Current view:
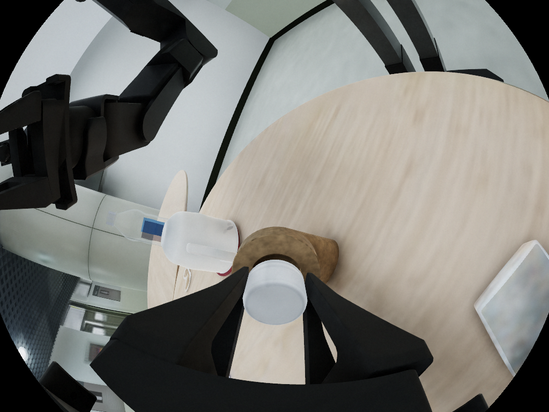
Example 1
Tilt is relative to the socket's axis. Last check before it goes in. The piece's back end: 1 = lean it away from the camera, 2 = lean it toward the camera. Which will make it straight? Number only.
2
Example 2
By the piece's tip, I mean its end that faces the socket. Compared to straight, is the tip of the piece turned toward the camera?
Yes
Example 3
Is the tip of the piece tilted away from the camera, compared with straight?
No
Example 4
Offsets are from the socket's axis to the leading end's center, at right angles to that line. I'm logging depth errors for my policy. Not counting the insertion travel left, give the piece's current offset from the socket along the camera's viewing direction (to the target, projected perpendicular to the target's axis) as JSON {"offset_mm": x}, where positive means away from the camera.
{"offset_mm": -8}
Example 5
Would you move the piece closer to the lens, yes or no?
No
